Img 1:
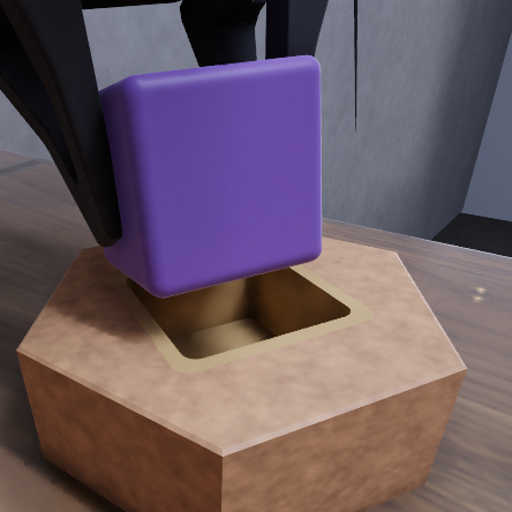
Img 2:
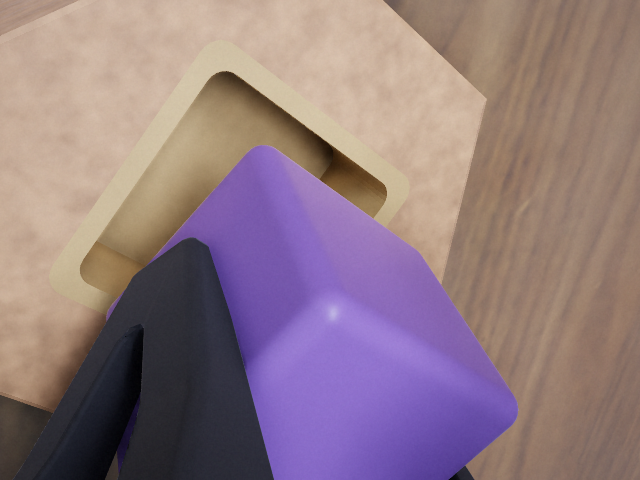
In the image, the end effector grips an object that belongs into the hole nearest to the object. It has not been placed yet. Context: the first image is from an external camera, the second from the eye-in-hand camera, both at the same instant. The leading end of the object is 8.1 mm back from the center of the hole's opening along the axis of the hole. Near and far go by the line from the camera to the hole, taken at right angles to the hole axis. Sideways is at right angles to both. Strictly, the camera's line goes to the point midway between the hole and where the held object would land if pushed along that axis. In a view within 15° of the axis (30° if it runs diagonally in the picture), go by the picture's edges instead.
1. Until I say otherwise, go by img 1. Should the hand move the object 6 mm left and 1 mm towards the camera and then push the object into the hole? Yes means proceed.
No. That move goes the wrong way. Swing the object's tail end 6° right and 10° towards the camera, pivoting on its leading end. Shift the object 6 mm right and 1 mm towards the camera. Then slide it straight in.
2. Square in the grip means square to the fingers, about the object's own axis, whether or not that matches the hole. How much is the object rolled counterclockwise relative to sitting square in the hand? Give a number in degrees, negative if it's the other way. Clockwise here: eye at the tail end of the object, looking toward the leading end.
1
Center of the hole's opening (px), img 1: [229, 293]
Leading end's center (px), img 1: [204, 263]
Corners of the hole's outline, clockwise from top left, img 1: [121, 277], [257, 246], [357, 313], [187, 362]
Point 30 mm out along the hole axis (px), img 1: [232, 175]
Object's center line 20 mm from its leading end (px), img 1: [196, 180]
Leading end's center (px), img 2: [267, 278]
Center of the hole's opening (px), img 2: [244, 230]
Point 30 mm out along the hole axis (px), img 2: [308, 309]
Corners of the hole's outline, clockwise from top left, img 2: [220, 62], [393, 191], [263, 366], [71, 276]
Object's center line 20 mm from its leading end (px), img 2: [296, 356]
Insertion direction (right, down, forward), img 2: [-0.40, -0.40, 0.82]
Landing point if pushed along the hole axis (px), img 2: [252, 259]
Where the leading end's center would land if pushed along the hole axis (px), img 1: [204, 291]
